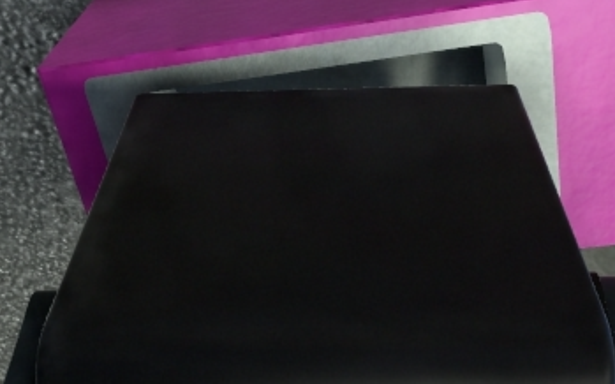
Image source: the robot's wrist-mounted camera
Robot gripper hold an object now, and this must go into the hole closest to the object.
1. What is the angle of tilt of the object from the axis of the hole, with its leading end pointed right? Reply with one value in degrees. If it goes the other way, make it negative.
0
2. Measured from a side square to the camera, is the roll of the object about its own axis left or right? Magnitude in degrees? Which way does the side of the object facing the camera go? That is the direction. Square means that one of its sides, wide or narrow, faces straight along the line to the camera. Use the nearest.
Left, 2°
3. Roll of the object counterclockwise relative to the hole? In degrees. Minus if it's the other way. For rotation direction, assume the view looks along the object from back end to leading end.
-7
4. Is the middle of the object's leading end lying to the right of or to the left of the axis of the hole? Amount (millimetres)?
0 mm
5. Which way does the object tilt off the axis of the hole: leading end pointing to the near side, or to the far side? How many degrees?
Near side, 6°
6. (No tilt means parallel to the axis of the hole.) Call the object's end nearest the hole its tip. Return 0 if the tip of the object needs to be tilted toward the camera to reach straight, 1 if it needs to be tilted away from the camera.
1
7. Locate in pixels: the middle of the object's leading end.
(329, 172)
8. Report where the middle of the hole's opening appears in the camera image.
(330, 158)
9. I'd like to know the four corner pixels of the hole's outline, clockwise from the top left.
(131, 95), (503, 41), (518, 218), (180, 261)
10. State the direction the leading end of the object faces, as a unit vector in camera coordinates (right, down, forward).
[0.02, -0.48, 0.88]
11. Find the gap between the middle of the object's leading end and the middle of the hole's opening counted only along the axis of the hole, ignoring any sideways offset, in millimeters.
4 mm
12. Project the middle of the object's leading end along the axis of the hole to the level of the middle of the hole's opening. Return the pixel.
(329, 162)
